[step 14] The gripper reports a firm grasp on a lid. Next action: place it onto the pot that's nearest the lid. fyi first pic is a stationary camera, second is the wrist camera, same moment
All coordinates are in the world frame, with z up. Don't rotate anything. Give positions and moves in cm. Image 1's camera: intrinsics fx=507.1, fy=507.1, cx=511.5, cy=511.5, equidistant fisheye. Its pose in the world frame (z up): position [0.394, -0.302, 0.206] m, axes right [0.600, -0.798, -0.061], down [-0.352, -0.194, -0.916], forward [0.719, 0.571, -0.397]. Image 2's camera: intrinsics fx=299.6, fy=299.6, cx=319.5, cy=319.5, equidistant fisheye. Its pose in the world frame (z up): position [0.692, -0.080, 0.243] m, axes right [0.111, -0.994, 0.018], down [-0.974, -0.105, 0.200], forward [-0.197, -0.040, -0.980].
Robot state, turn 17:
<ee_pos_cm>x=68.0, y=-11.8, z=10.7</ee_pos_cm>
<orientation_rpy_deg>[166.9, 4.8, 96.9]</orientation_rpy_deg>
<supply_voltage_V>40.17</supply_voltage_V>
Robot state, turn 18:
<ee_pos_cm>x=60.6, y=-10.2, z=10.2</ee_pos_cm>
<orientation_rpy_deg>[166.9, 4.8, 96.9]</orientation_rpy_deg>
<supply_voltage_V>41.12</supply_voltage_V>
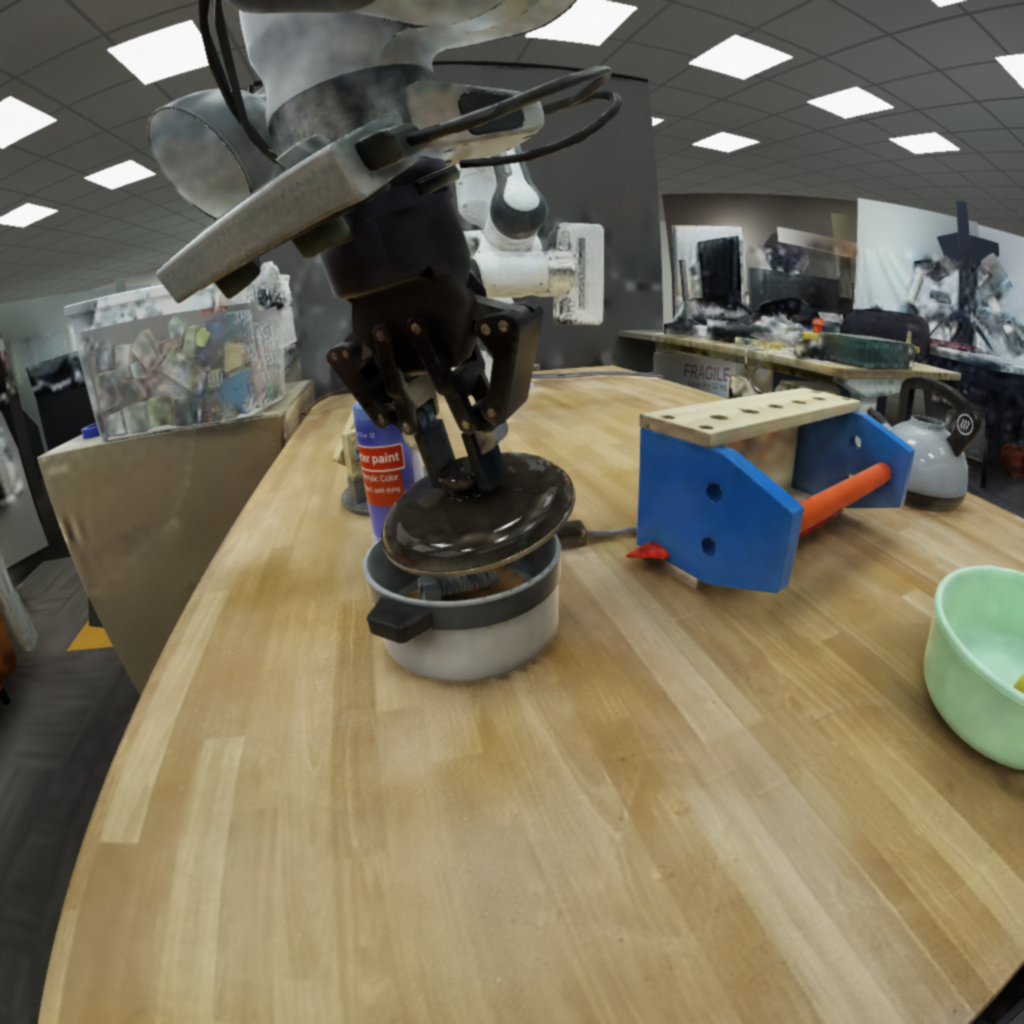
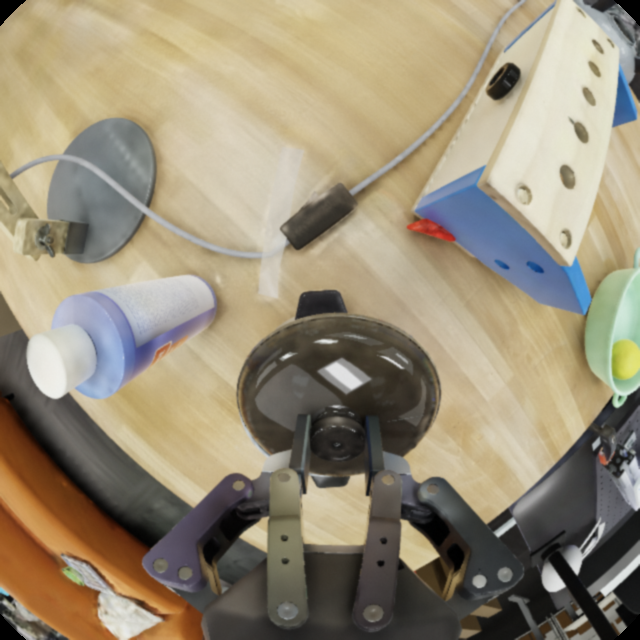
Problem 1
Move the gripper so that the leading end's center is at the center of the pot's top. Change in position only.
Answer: x=-1.3, y=0.4, z=-2.0

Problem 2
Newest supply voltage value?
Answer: 41.12 V
